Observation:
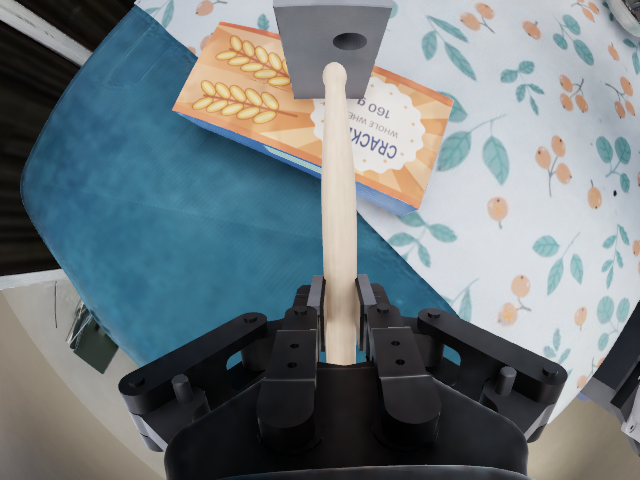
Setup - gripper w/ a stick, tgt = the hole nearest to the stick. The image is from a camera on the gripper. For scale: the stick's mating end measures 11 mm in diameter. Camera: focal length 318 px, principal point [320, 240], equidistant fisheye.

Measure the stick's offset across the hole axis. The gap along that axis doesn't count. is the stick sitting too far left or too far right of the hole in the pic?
too far left
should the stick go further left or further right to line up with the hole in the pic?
further right
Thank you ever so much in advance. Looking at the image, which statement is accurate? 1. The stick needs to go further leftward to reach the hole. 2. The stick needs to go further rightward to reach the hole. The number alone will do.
2
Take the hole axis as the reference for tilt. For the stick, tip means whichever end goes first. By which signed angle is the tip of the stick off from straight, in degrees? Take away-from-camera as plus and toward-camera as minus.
-9.2°
